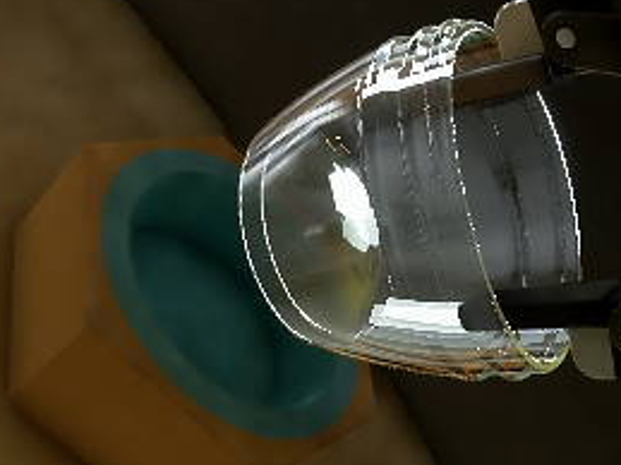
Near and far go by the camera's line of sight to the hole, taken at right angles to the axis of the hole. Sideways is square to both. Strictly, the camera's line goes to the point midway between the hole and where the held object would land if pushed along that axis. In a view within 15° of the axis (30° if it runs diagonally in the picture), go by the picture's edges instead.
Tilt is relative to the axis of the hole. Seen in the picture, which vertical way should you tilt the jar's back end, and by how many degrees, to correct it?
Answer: Up, 20°
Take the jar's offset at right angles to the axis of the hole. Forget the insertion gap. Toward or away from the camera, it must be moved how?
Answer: Toward the camera
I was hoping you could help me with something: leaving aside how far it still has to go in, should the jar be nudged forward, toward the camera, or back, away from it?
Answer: forward
